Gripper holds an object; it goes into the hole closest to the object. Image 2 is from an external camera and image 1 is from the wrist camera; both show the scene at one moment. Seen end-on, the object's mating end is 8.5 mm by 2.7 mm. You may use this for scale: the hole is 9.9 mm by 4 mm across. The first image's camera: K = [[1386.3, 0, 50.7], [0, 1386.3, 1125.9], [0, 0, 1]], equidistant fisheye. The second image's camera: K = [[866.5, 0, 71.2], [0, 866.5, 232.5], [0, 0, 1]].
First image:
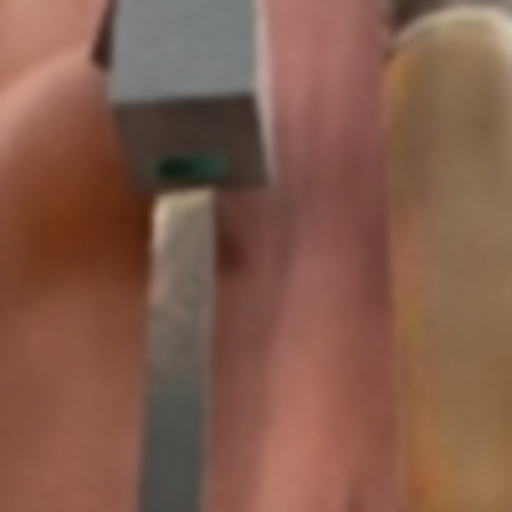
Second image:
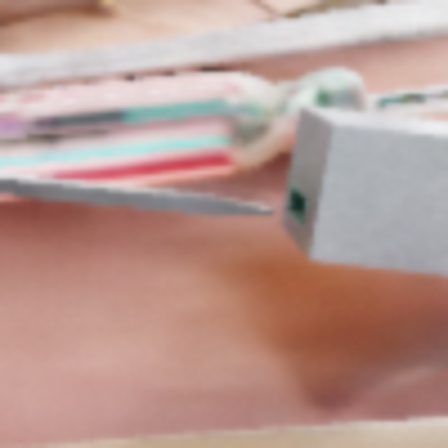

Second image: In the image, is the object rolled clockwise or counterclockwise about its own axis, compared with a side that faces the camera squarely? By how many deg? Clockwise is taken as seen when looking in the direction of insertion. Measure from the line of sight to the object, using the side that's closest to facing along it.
Can't tell exactly from this view: somewhere between 14.0° clockwise and 25.0° counterclockwise. A closer look or another angle would help.
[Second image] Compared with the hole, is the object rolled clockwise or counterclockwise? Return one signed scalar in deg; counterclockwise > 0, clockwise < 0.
6.8
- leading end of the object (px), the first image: (185, 192)
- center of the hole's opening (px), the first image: (188, 167)
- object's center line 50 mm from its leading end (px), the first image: (174, 447)
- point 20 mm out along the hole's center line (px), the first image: (184, 256)
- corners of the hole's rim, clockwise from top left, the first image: (153, 161), (219, 156), (222, 174), (157, 179)
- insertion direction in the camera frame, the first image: [0.08, -0.99, 0.14]
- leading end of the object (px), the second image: (268, 209)
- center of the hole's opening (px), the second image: (297, 204)
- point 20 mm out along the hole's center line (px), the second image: (172, 191)
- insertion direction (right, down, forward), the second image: [0.99, 0.11, 0.00]
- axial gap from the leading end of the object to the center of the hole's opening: 4.3 mm
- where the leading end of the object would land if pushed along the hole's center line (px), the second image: (295, 212)
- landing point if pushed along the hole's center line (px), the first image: (186, 174)
